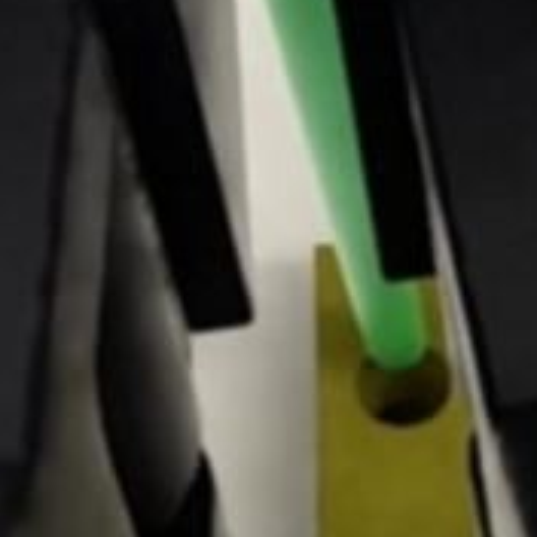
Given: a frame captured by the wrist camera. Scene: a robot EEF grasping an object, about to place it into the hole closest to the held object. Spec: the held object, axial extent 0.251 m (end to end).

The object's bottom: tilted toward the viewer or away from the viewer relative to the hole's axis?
away

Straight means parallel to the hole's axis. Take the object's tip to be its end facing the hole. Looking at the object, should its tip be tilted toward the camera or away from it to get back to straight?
toward

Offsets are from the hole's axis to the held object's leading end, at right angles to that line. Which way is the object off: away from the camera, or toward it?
away

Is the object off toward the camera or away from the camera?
away from the camera
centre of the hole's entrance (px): (403, 383)
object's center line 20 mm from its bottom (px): (390, 309)
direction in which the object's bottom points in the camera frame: [0.02, 0.26, 0.97]
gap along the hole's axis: 5.0 mm
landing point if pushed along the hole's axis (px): (398, 357)
